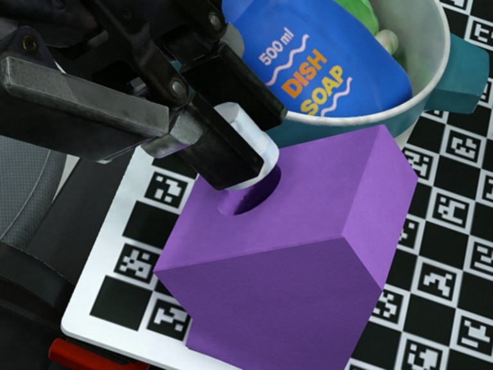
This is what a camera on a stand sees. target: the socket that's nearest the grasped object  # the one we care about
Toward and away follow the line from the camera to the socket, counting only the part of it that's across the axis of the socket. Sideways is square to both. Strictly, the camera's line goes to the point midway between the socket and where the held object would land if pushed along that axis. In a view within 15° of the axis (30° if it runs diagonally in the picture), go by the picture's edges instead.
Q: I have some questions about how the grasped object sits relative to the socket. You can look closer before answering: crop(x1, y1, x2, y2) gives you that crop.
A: crop(200, 60, 350, 210)
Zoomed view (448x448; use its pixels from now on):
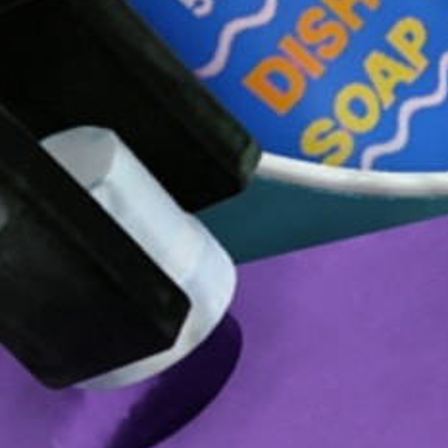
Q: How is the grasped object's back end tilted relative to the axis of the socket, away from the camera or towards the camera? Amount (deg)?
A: 2.2° towards
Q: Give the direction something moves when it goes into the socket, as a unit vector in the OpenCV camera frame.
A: [0.52, 0.69, 0.50]
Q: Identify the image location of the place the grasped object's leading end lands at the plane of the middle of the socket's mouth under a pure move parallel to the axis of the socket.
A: (180, 364)
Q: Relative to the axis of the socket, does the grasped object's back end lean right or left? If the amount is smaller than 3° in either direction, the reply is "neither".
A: neither
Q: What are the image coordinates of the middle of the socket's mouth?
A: (145, 383)
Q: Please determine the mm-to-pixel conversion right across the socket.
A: 8.1
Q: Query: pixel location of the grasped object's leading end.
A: (147, 319)
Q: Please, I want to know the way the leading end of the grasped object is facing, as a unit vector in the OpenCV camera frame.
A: [0.48, 0.69, 0.53]
